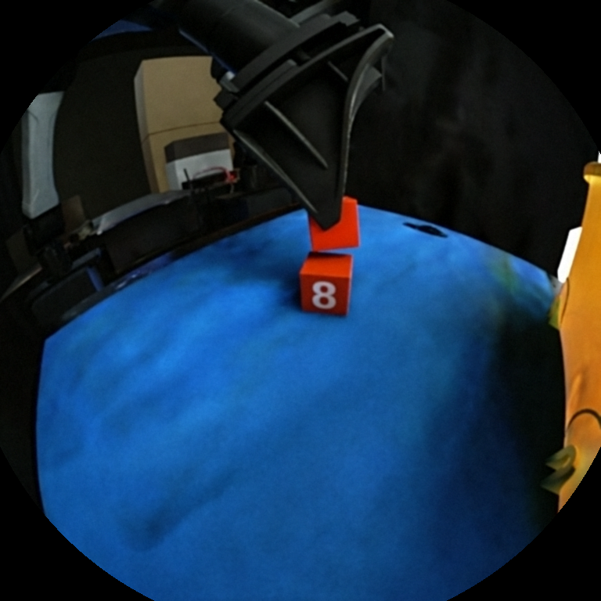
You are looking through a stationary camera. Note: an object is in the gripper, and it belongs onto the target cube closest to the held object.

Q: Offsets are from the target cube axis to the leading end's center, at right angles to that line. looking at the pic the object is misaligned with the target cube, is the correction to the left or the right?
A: to the left
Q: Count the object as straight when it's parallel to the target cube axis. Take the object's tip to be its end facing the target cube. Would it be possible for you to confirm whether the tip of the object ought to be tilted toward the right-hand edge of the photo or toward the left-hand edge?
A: It ought to be tilted toward the left-hand edge.
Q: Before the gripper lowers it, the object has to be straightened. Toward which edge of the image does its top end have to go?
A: Right
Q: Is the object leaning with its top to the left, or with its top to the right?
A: Top to the left
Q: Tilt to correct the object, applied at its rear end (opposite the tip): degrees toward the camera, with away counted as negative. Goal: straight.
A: 7.9°
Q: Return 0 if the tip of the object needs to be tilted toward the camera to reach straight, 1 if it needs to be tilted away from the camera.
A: 1
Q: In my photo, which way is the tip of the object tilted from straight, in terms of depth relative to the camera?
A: Toward the camera
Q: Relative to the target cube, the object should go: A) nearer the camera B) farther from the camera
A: A
